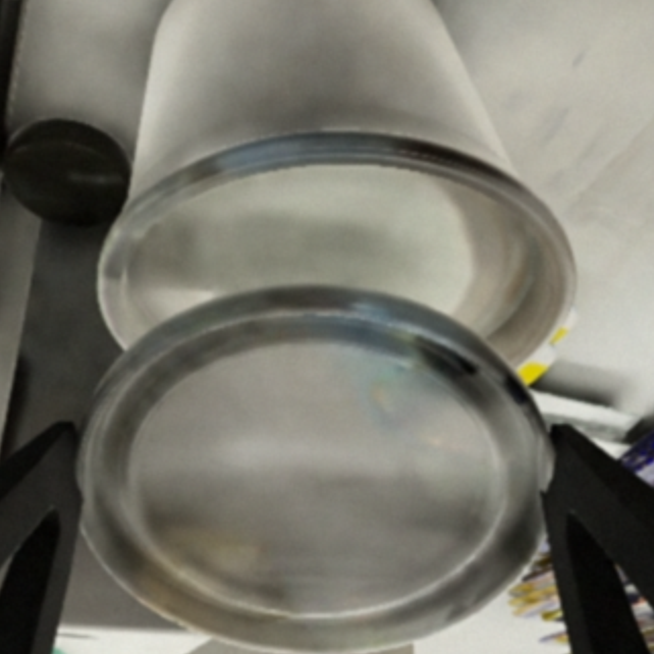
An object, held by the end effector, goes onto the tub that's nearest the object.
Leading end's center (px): [311, 480]
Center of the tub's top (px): [333, 320]
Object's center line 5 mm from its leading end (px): [311, 500]
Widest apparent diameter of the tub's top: 479 px
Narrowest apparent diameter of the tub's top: 278 px
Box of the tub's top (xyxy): [96, 145, 575, 424]
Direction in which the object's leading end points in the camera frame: [0.04, -0.55, 0.84]
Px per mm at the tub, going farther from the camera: 2.8
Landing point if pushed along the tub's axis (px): [311, 342]
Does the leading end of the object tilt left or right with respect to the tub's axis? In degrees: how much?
0°
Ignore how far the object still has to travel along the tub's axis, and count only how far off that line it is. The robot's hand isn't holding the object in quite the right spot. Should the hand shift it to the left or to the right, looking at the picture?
It should shift it to the right.
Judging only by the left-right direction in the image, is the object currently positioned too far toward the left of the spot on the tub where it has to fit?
Yes
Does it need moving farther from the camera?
No.
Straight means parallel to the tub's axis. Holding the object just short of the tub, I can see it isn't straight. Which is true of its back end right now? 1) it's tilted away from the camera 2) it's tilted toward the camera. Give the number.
2
